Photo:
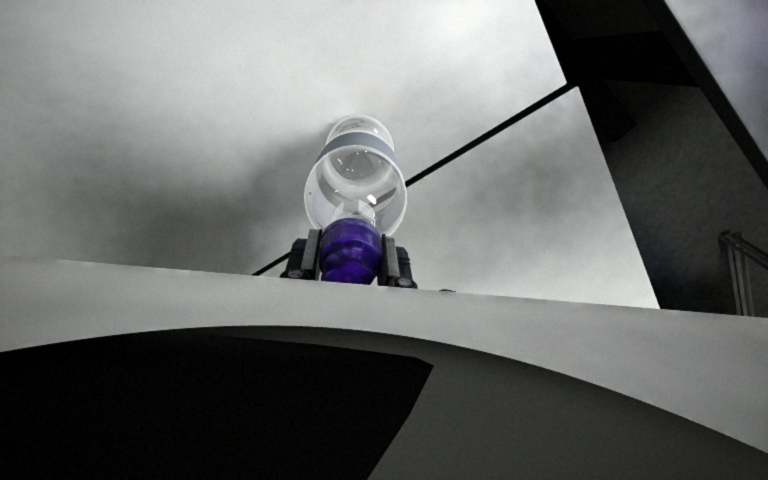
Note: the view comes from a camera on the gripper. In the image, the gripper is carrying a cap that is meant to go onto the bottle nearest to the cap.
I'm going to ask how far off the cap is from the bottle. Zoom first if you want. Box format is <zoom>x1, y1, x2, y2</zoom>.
<zoom>280, 150, 420, 290</zoom>
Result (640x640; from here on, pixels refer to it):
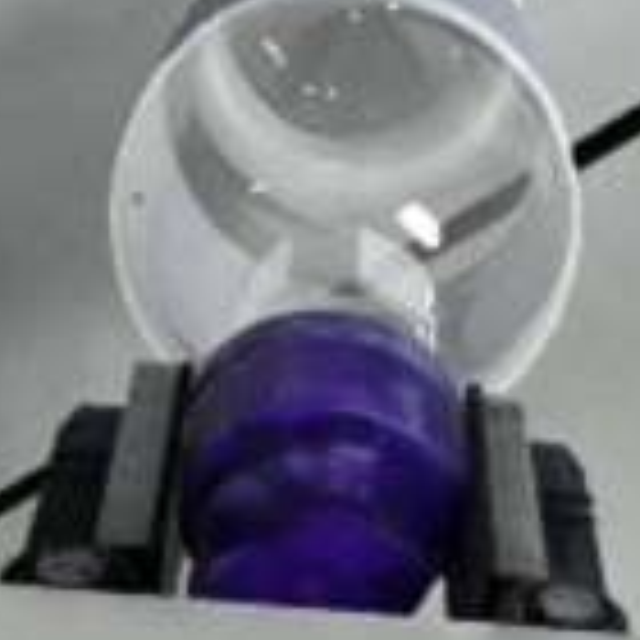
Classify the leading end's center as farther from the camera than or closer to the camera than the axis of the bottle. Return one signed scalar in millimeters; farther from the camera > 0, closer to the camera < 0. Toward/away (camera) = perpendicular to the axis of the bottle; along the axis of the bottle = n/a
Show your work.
Leading end at [326, 427], bottle at [332, 372]
Gap along the axis ≈ 25.2 mm
Pushed straight on, it lands at [334, 340]
Its miss has a component of 32.3 px closer to the camera
Scale that way ≈ 7.32 px/mm
Offset = 32.3 / 7.32 = 4.4 mm
Answer: -4.4
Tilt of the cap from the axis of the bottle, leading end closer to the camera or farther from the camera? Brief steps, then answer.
If it were straight, the cap would be seen about 26° from end-on
It's seen about 37° from end-on
Its rear end leans 37 - 26 = 11° farther from the camera, so its leading end points closer to the camera
Answer: closer
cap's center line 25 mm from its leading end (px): [317, 577]
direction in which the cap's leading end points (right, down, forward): [-0.03, -0.60, 0.80]
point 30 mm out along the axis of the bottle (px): [323, 482]
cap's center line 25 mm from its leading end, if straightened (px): [317, 536]
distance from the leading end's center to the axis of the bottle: 4.4 mm
